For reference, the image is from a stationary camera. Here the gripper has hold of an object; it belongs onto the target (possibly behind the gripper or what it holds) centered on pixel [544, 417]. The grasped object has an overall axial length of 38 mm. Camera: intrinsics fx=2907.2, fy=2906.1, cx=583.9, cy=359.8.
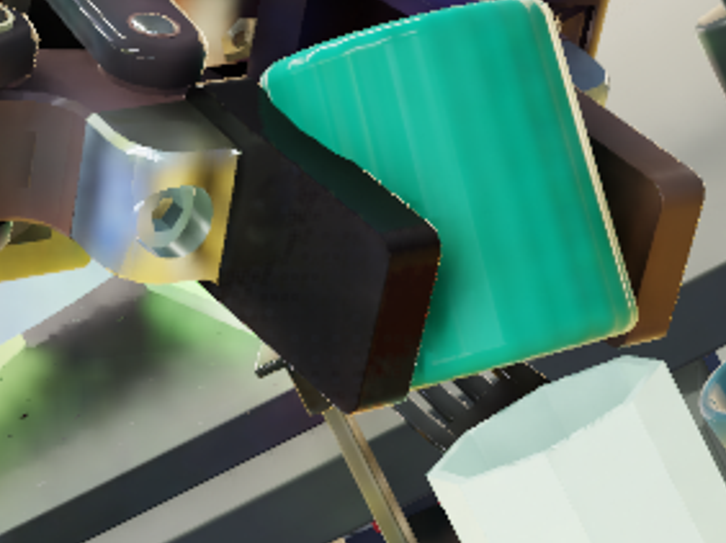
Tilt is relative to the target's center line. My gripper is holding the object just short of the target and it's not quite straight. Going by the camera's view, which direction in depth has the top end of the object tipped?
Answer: Away from the camera

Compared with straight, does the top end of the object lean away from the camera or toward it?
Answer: away

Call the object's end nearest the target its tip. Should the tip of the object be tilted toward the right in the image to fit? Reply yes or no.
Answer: yes

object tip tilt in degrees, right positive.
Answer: -12

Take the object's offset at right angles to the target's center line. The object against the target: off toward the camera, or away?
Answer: away

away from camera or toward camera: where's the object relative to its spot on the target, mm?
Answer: away from camera, 2.1 mm

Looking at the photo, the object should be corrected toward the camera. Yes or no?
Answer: Yes

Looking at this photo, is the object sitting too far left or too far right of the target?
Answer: It's sitting too far left.

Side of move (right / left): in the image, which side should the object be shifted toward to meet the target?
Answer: Right

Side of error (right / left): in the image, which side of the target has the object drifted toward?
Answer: Left
